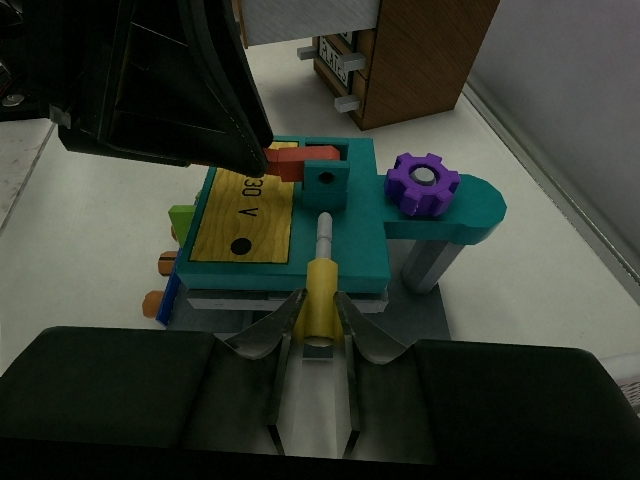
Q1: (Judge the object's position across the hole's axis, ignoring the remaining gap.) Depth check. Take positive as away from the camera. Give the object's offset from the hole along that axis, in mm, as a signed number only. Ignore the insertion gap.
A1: +2.1
